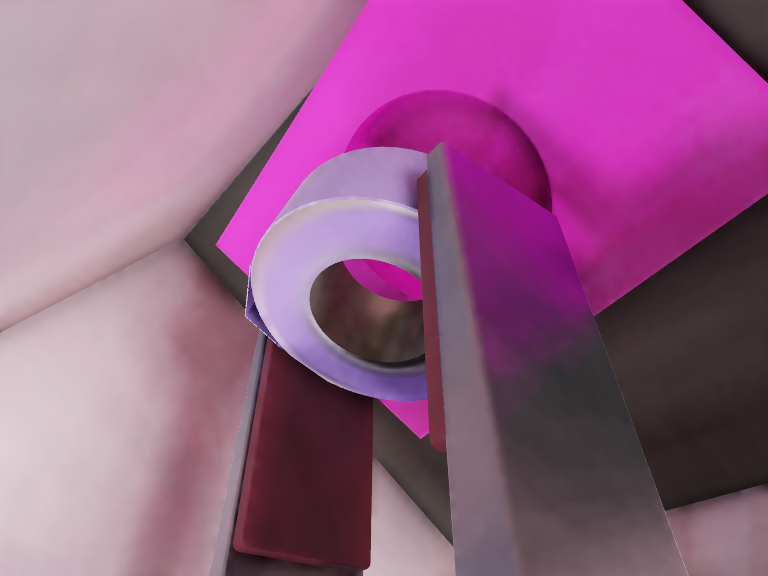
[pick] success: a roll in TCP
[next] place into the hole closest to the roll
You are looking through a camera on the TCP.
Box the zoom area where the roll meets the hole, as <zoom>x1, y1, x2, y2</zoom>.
<zoom>190, 20, 640, 470</zoom>
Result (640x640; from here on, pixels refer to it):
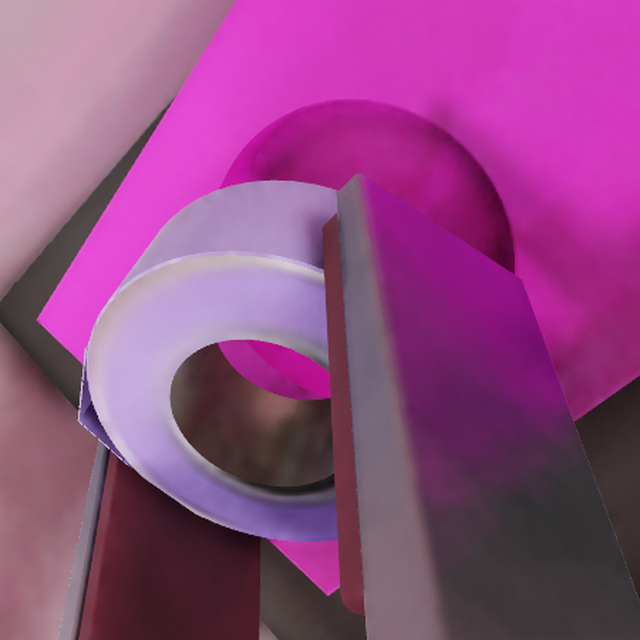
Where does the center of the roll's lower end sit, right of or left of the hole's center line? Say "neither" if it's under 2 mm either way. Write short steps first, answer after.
Leading end at (283, 335), hole at (341, 265)
Gap along the axis ≈ 21.3 mm
Pushed straight in, it lands at (335, 283)
Its miss has a component of 5.4 px left
Scale that way ≈ 6.19 px/mm
Offset = 5.4 / 6.19 = 0.9 mm
Final answer: neither
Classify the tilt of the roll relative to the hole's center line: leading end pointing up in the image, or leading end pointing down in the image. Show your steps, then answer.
Leading end at (283, 335)
10 mm back along its center line: (264, 381)
If it were straight, that would be at (252, 365)
The difference has a component of 14.8 px down in the image
At about 7.19 px/mm, that's 14.8 / 7.19 = 2.1 mm
Its rear end leans asin(2.1 / 10) = 12° that way, so its leading end points up in the image
Final answer: Up
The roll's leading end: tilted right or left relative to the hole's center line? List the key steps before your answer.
Leading end at (283, 335)
10 mm back along its center line: (264, 381)
If it were straight, that would be at (252, 365)
The difference has a component of 10.9 px right
At about 7.52 px/mm, that's 10.9 / 7.52 = 1.4 mm
Its rear end leans asin(1.4 / 10) = 8° that way, so its leading end points left
Final answer: Left
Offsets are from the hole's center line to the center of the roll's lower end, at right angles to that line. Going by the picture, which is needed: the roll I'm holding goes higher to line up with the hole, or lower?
higher
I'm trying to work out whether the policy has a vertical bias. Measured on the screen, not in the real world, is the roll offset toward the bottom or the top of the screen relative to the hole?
Bottom
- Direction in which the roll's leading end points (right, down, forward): [0.24, -0.62, 0.75]
